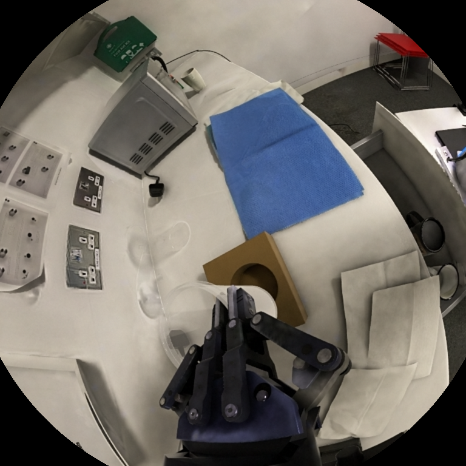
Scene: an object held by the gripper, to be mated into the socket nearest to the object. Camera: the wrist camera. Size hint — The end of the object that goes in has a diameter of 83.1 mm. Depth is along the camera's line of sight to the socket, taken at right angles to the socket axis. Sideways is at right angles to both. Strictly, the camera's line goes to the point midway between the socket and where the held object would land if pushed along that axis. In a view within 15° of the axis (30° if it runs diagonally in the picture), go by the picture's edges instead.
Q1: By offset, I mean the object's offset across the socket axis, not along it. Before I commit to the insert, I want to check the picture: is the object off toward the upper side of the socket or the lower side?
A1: It's off toward the lower side in the picture.
